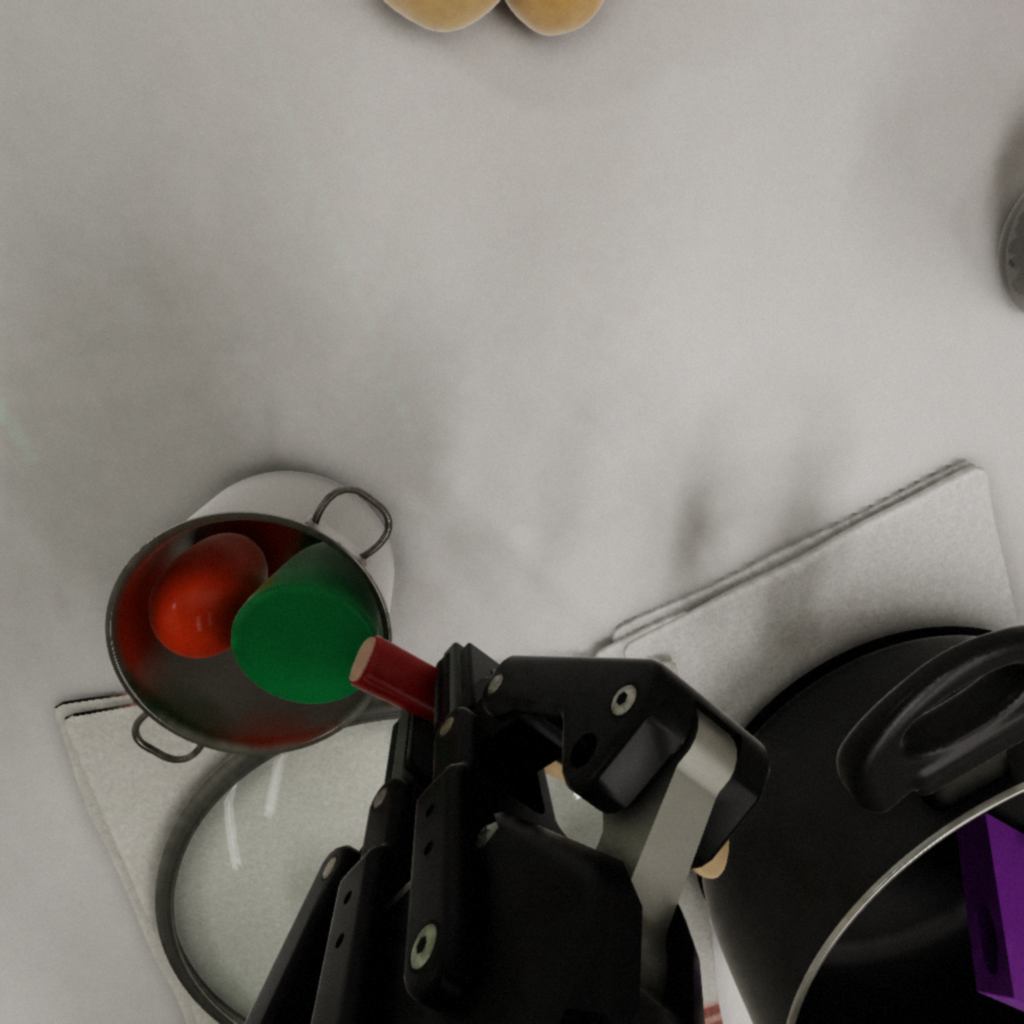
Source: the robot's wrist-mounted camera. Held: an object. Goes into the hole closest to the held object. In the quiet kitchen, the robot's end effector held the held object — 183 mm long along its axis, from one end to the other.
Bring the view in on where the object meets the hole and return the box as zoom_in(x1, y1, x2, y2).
zoom_in(524, 524, 1024, 1024)
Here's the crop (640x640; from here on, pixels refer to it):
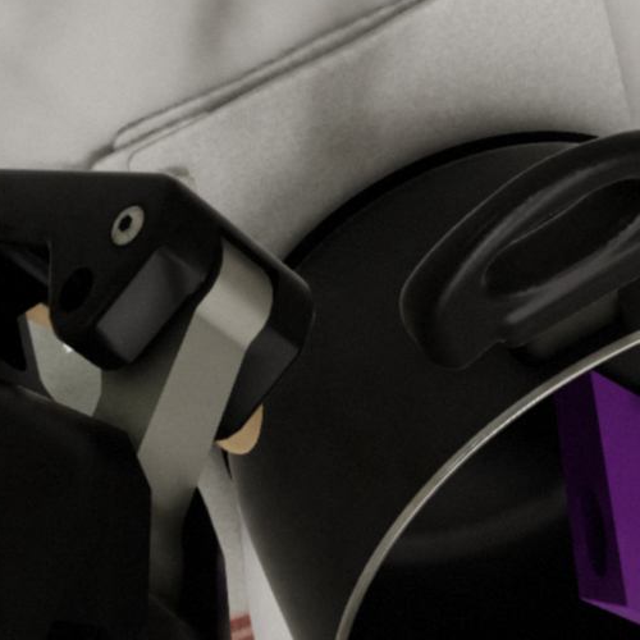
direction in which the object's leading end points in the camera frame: [0.71, 0.53, 0.45]

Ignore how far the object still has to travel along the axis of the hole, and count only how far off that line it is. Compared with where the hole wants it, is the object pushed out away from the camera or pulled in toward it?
Pulled in

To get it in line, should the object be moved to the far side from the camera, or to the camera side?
To the far side from the camera, 3 mm.
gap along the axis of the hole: 174 mm
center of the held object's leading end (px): (258, 412)

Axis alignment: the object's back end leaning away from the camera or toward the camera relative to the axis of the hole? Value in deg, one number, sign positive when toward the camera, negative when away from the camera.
+13

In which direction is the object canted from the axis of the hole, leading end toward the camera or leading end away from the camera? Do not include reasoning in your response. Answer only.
away
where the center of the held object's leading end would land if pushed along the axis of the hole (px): (596, 565)
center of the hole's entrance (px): (594, 528)
